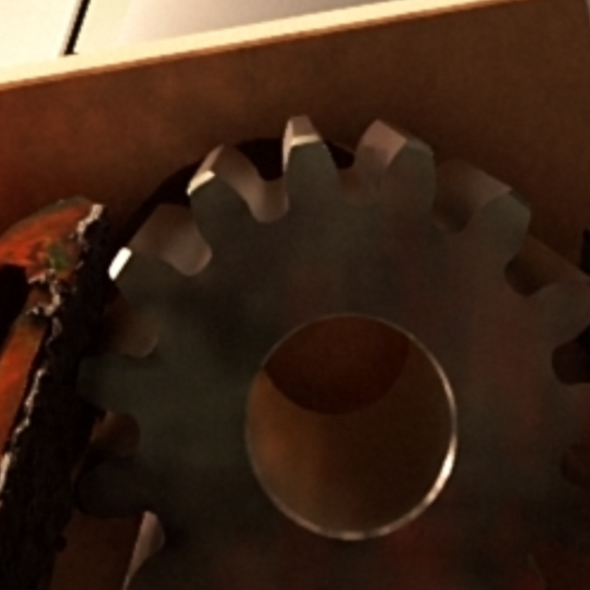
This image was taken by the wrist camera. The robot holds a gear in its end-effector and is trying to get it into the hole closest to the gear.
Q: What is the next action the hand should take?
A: Tilt the gear's back end 14° right and 2° down in the image, pivoting on its leading end. Shift the gear 3 mm left and 3 mm down in the image. Then guide it straight in.
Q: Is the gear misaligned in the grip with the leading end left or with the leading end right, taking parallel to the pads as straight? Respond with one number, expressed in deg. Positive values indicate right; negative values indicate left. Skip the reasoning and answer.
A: 0
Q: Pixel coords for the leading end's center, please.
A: (332, 332)
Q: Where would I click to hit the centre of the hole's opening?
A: (282, 344)
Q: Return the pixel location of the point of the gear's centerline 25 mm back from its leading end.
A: (350, 423)
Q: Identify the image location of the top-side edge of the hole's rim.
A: (282, 136)
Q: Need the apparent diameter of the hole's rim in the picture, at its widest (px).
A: 429 px
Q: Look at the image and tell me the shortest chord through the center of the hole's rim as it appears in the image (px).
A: 385 px
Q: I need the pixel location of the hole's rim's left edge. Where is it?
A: (74, 360)
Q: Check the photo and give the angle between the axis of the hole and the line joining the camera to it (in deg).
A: 22°
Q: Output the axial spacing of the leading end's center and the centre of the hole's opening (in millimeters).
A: 8 mm
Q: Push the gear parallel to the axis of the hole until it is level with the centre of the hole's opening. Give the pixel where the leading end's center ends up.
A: (310, 309)
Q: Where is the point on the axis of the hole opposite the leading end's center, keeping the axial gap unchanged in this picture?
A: (302, 370)
